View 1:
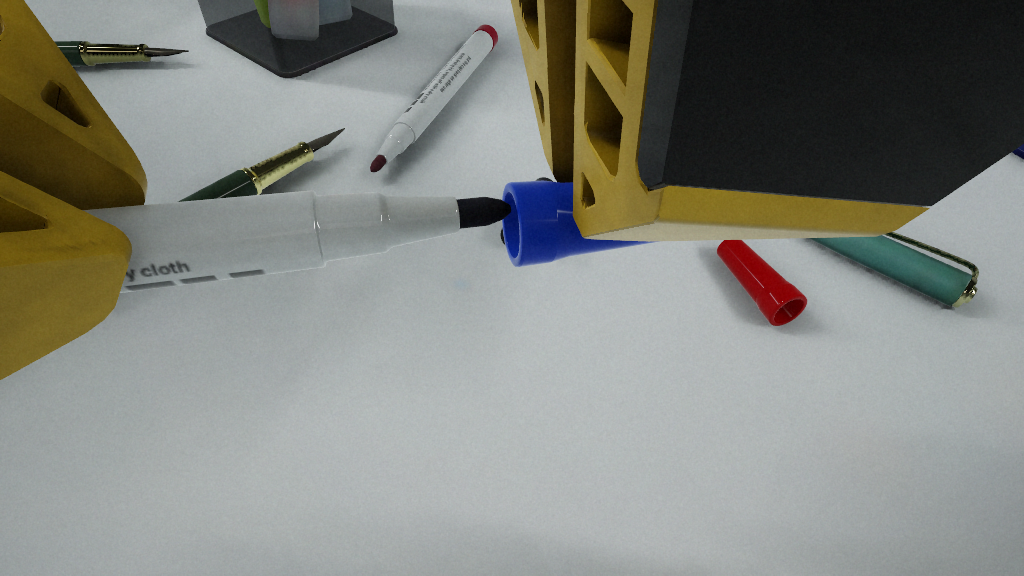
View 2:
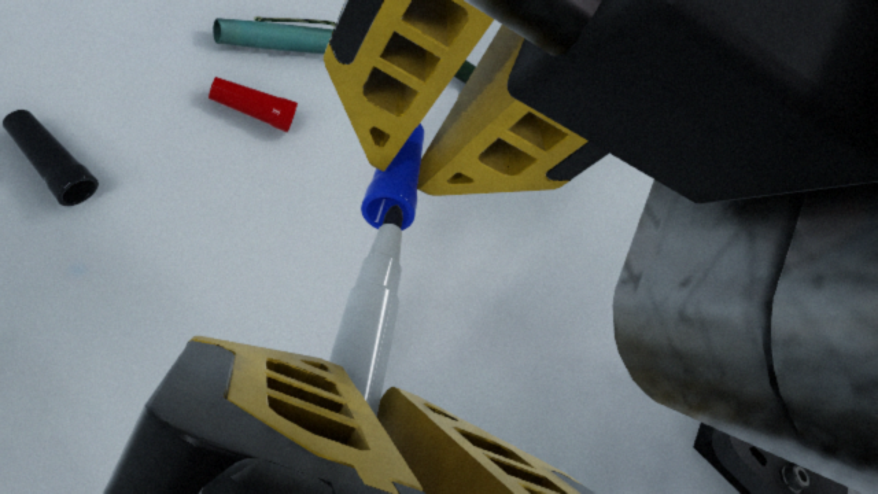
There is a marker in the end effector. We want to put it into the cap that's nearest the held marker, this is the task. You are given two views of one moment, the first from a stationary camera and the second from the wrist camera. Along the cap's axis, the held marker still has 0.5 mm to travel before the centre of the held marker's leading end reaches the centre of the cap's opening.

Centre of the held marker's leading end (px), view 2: (396, 206)
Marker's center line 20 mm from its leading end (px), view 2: (381, 267)
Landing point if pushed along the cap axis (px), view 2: (397, 205)
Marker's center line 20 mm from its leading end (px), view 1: (382, 222)
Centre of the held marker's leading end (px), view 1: (510, 208)
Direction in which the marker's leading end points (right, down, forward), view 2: [0.12, -0.74, 0.66]
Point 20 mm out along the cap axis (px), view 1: (386, 237)
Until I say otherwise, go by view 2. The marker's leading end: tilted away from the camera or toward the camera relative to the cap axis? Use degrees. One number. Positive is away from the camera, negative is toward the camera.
-1
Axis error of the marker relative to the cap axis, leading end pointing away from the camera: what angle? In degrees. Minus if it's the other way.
-1
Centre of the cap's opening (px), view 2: (387, 213)
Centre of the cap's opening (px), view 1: (510, 225)
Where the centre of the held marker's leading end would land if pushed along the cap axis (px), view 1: (513, 208)
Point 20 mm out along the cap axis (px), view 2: (372, 273)
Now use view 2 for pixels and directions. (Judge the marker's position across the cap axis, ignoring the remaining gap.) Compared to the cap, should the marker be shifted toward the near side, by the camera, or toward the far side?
Toward the far side, 3.7 mm.
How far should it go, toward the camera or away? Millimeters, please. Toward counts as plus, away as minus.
-3.7 mm
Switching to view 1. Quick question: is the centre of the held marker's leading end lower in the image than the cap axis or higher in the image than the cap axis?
Higher
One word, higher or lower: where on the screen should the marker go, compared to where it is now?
lower
